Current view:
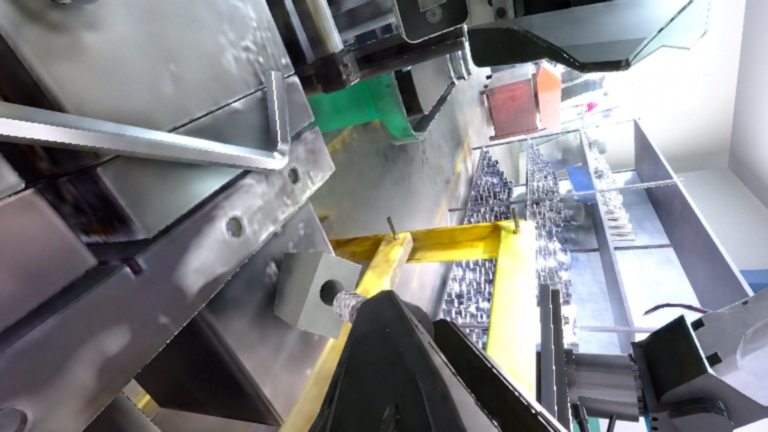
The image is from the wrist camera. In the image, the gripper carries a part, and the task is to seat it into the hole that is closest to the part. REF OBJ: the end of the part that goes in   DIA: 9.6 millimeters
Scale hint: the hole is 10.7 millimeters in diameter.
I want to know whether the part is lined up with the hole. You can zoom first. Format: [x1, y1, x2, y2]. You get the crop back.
[280, 250, 380, 350]
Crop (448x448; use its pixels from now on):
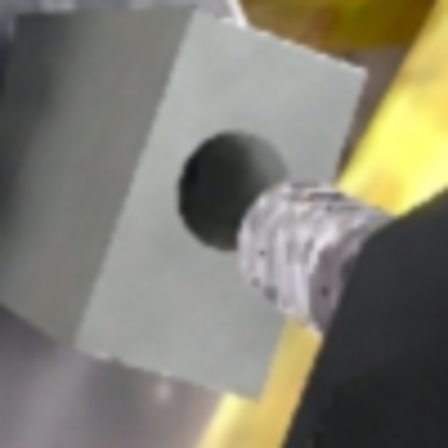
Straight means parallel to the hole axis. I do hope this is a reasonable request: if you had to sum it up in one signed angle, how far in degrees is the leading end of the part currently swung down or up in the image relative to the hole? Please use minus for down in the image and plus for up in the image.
+4°
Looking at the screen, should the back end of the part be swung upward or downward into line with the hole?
upward
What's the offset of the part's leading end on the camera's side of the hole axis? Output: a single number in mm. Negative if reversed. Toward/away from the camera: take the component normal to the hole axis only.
3
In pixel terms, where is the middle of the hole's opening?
(234, 190)
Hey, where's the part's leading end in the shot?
(294, 240)
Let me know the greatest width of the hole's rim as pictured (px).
123
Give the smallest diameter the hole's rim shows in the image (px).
110
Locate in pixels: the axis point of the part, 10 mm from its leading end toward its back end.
(338, 265)
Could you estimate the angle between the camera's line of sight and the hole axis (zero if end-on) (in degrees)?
21
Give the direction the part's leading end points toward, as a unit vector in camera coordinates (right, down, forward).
[-0.41, 0.04, 0.91]
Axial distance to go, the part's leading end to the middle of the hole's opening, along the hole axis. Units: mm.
22 mm
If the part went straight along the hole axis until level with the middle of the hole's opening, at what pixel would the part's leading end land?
(200, 212)
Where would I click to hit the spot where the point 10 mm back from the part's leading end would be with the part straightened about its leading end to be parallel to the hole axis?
(345, 256)
